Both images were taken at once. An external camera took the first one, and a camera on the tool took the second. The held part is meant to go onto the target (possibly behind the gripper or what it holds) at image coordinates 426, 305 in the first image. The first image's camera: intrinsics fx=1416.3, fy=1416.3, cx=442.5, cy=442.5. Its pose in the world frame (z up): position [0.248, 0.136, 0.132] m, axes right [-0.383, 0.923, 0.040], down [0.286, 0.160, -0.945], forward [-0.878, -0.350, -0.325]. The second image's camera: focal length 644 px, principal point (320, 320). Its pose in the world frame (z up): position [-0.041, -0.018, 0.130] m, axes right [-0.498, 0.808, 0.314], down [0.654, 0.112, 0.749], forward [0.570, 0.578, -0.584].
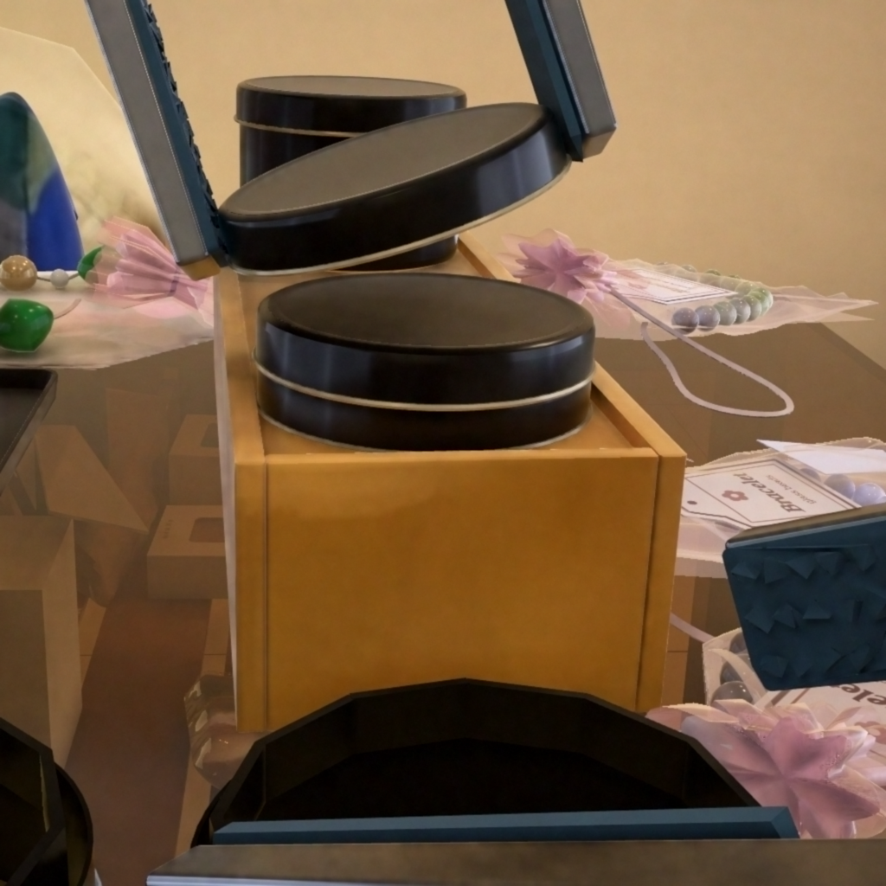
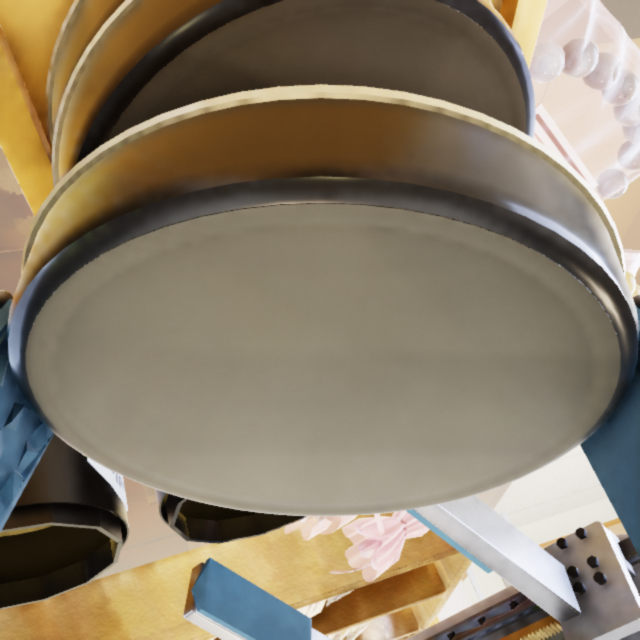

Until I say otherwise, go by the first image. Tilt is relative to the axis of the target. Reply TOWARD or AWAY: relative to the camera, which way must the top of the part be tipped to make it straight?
AWAY
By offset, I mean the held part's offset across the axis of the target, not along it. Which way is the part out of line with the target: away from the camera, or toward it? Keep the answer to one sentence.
It is out of line toward the camera.
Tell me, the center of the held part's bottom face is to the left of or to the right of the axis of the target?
Left
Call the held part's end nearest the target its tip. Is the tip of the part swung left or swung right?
It's swung right.
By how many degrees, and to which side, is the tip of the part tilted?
18° to the right
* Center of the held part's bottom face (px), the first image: (398, 209)
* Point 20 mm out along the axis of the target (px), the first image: (430, 202)
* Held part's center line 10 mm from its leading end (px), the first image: (383, 158)
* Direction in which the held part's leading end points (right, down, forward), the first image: [0.28, 0.89, 0.37]
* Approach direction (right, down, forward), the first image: [-0.04, 0.94, 0.33]
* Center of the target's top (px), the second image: (321, 217)
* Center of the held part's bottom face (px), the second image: (322, 335)
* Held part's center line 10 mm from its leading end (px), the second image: (322, 409)
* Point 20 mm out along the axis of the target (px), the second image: (374, 327)
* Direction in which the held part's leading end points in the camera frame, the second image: [0.01, -0.79, 0.61]
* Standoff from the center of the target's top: 18.8 mm
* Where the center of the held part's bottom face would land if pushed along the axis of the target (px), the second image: (278, 230)
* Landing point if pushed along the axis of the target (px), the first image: (395, 306)
